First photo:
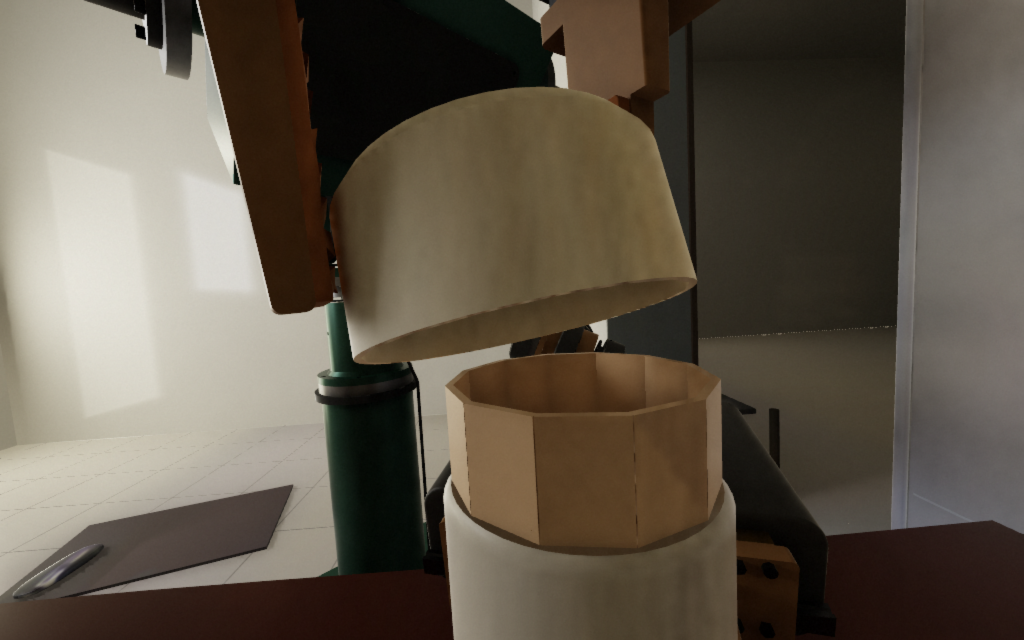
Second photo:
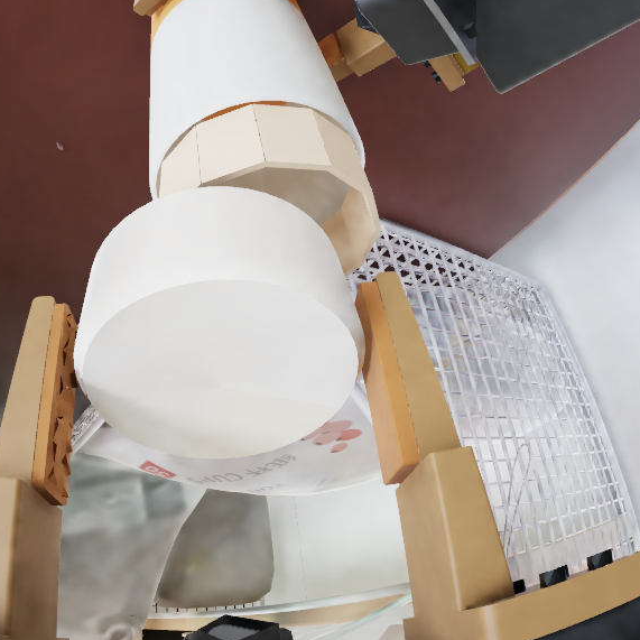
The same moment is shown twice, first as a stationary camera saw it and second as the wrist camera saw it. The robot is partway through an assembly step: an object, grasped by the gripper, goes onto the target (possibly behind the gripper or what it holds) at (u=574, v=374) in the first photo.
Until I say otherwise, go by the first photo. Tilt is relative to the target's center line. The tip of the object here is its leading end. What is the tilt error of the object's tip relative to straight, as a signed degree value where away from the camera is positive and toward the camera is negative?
-10.8°
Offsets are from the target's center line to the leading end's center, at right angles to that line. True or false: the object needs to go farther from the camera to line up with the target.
True
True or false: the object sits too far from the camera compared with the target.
False
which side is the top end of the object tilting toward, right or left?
left
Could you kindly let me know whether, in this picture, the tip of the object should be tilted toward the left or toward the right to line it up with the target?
The tip should be tilted toward the left.
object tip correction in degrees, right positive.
-10.5
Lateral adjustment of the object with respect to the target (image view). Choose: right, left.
Right
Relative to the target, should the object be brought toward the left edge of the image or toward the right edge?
It should be brought toward the right edge.
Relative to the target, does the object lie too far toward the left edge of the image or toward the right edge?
It lies too far toward the left edge.
